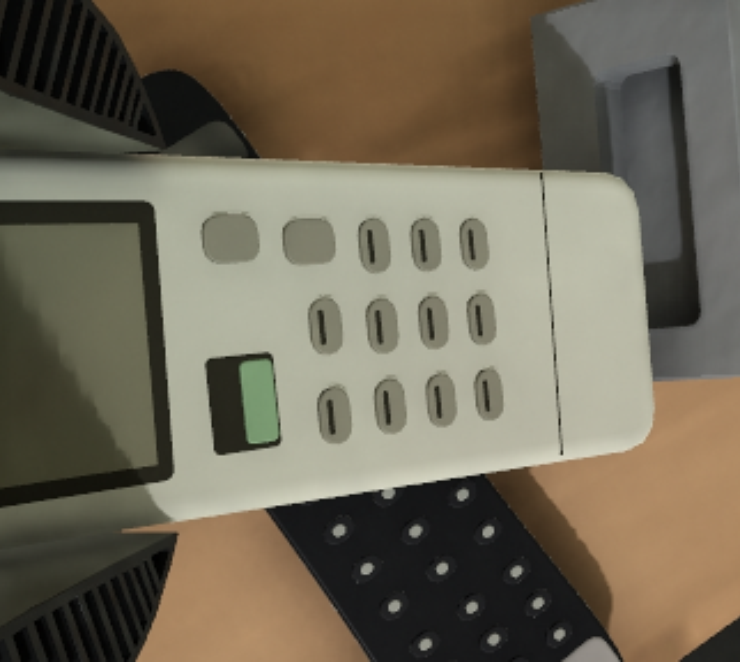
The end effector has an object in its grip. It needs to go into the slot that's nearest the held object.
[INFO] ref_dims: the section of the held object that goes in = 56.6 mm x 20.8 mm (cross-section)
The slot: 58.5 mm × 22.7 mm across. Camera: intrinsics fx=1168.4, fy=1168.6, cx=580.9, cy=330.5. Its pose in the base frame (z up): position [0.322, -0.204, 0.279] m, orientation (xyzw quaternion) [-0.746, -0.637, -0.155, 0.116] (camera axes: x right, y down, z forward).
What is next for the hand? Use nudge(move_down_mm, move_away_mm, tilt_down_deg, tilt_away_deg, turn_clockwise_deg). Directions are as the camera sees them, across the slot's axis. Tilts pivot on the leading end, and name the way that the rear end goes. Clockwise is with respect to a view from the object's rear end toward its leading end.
nudge(-25.0, 0.5, -1, -13, 0)
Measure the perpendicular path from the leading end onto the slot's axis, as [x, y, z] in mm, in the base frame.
[-24.8, 3.2, 0.5]
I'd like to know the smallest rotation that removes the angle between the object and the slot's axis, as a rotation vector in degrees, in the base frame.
[-13, 1, 0]
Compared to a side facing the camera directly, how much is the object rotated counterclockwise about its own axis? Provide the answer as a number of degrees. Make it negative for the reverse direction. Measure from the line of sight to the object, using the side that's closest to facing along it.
2
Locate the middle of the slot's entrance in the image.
(645,195)
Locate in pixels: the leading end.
(619,311)
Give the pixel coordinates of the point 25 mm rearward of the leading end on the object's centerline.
(526,317)
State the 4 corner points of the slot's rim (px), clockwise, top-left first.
(592,71), (679,50), (702,325), (614,332)
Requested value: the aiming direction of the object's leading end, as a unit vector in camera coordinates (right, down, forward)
[0.76, -0.06, 0.64]
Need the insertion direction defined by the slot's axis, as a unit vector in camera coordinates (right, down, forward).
[0.59, -0.05, 0.81]
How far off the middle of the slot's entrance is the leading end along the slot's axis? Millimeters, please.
10.7 mm
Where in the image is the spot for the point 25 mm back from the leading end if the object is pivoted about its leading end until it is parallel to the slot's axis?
(547,316)
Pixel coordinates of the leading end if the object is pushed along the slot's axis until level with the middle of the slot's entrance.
(647,309)
